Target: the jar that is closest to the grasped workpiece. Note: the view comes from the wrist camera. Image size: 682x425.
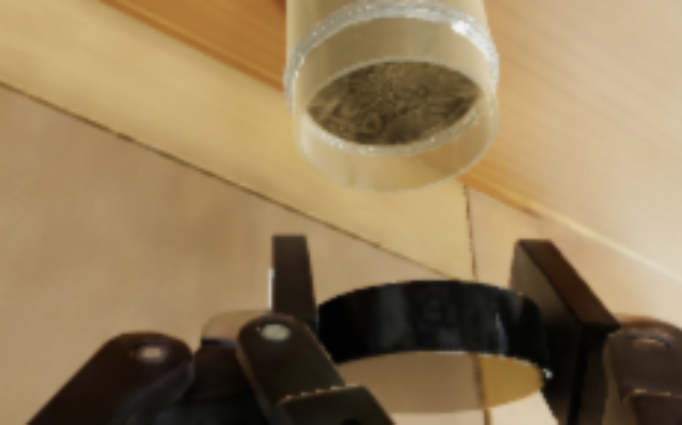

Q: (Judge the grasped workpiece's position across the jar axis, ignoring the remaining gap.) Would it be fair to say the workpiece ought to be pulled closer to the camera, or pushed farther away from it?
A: pulled

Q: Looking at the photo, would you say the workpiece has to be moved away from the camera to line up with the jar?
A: No

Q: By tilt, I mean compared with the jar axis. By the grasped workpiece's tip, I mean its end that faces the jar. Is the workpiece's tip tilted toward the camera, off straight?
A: Yes.

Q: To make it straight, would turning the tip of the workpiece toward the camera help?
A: No

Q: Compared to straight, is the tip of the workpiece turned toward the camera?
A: Yes
